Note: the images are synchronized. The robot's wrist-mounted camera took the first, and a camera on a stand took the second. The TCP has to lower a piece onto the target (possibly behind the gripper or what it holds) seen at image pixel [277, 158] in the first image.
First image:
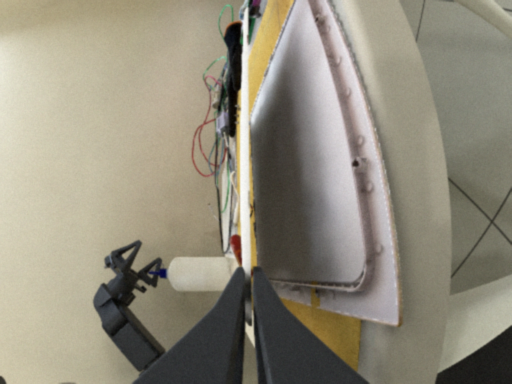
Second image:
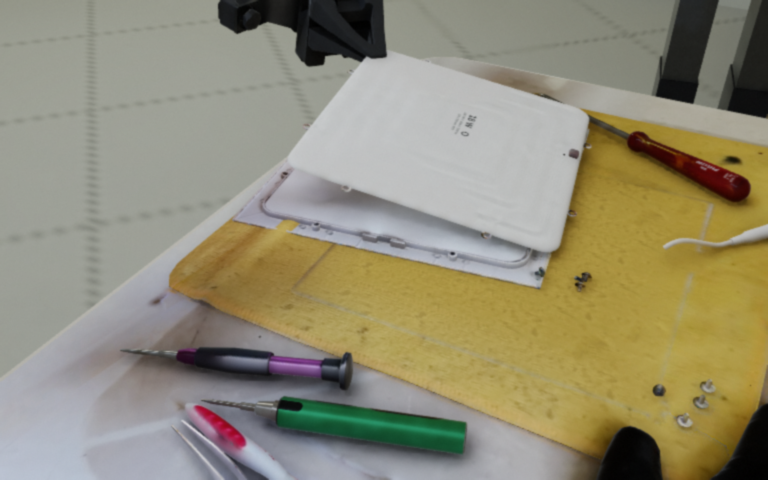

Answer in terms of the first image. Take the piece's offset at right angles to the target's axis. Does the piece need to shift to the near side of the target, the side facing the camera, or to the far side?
near
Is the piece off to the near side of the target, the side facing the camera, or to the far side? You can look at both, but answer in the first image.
far
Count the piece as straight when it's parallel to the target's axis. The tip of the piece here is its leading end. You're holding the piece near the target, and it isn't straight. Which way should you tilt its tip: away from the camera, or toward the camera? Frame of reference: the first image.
away
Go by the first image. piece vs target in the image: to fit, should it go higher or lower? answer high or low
high
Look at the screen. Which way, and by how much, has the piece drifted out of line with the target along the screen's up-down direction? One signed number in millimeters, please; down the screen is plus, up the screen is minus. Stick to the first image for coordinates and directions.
+18.2 mm
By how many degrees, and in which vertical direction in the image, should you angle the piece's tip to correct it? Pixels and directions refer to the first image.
2° down
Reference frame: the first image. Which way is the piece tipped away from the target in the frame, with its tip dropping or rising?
rising
